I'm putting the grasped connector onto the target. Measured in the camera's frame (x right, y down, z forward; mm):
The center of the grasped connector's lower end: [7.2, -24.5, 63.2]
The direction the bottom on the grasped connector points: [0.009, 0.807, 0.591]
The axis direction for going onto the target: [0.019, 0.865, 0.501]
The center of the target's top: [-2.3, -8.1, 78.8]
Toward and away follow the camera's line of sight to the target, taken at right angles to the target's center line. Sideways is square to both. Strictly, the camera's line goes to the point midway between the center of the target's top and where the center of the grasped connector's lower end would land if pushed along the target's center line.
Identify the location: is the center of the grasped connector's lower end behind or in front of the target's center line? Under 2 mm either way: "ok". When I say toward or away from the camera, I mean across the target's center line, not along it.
In front
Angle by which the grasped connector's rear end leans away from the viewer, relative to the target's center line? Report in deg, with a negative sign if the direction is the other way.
-6
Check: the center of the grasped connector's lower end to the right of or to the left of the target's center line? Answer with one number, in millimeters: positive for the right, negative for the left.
10.1
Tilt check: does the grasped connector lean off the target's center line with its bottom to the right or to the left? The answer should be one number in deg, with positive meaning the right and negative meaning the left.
-1
